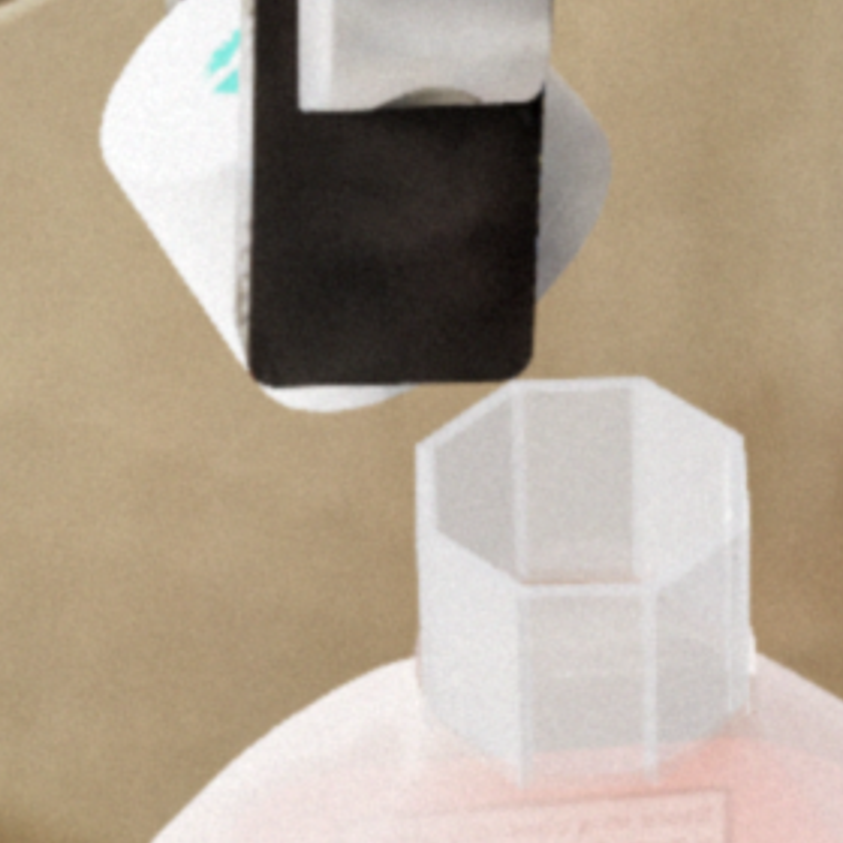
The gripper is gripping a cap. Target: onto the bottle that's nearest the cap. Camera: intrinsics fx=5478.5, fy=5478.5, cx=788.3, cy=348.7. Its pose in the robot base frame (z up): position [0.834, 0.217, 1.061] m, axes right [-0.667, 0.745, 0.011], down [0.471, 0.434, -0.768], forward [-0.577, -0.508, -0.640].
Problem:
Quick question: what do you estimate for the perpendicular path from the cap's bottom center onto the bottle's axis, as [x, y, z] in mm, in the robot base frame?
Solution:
[-2.1, 13.4, 0.0]
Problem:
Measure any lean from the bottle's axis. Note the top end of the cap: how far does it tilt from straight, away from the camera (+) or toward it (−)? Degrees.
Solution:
5°
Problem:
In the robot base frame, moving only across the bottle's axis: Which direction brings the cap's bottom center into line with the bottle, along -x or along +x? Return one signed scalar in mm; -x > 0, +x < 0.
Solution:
2.1
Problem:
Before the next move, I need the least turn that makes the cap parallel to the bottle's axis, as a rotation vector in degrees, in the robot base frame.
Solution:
[-25, -19, 0]
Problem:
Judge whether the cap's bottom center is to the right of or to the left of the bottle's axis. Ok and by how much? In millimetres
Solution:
Left, 10.9 mm
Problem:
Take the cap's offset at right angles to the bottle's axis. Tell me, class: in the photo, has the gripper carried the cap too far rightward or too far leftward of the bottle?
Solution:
It has carried it too far leftward.
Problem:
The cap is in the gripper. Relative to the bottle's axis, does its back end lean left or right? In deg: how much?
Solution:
Left, 31°
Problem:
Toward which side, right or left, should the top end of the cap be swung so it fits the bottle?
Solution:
right
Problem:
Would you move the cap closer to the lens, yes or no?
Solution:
Yes
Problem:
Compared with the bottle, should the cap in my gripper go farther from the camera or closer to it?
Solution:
It should go closer to the camera.
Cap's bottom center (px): [431, 257]
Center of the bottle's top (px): [581, 484]
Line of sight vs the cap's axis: 62°
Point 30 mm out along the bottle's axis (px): [575, 178]
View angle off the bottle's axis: 49°
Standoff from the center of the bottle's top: 16.4 mm
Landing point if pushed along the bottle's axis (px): [438, 421]
